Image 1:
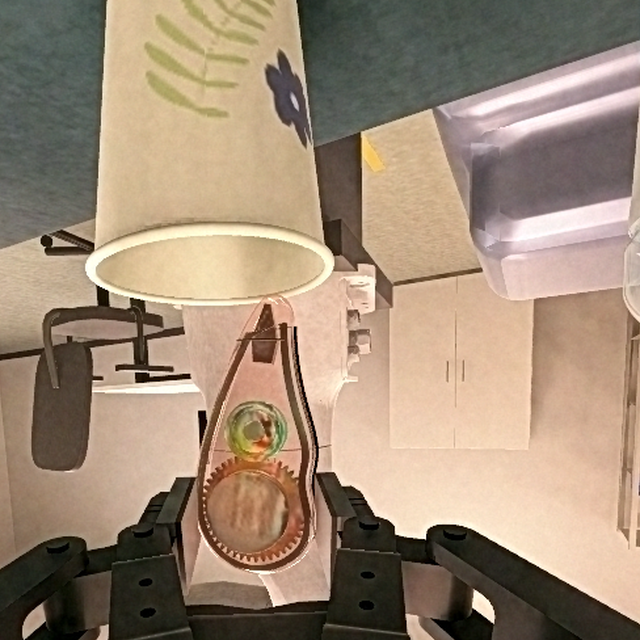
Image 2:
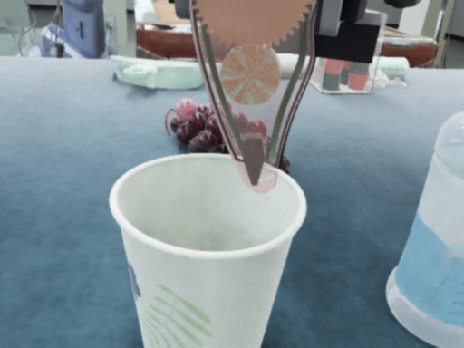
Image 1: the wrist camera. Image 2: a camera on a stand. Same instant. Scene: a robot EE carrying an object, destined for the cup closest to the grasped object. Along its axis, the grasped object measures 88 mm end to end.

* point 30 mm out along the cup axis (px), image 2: [218, 119]
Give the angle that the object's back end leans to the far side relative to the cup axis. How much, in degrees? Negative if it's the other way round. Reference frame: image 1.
1.0
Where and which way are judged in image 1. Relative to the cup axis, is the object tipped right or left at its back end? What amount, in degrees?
left, 5.9°
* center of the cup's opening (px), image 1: [216, 278]
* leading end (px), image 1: [276, 296]
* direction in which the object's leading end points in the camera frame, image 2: [0.03, 0.90, 0.44]
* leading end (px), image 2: [261, 187]
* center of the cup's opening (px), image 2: [213, 192]
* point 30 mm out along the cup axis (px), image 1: [221, 375]
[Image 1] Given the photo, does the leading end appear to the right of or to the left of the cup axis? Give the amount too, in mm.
right, 18.5 mm
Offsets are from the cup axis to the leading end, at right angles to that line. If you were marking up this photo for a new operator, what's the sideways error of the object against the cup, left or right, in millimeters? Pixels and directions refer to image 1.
Right, 18.5 mm
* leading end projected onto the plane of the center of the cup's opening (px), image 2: [259, 202]
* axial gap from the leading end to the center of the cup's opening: 6.3 mm
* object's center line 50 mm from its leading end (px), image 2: [262, 48]
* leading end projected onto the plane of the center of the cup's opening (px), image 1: [276, 275]
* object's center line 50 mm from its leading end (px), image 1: [265, 455]
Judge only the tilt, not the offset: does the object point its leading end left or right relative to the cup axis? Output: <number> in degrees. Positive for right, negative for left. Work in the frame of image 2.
5.9
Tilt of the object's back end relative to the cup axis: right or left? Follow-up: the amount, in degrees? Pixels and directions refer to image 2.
left, 5.9°
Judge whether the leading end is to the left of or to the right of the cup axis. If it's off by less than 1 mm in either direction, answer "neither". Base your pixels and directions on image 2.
right
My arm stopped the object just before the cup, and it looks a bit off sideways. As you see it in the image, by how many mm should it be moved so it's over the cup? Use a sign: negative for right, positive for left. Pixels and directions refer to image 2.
+18.1 mm
